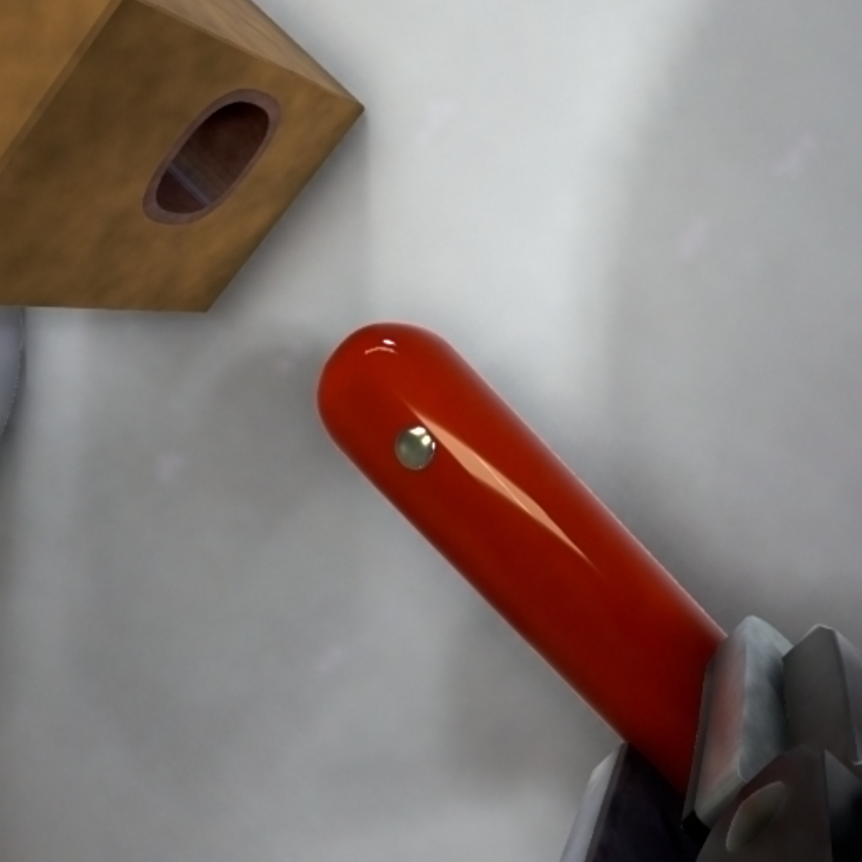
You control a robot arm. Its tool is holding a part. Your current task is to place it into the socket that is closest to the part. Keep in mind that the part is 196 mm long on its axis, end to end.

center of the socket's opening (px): (214, 159)
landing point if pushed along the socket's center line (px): (165, 162)

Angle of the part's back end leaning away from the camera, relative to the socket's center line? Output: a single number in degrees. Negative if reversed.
-1

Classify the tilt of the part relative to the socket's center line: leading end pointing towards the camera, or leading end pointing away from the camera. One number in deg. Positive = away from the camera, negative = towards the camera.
1

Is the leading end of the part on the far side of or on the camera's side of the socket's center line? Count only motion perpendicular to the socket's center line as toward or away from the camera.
camera's side

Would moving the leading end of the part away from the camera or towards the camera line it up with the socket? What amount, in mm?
away, 6.7 mm

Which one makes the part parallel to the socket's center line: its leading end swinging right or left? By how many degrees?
left, 1°

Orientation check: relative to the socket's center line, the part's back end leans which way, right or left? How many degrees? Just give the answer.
left, 1°

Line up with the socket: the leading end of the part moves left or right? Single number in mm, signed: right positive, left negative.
4.8
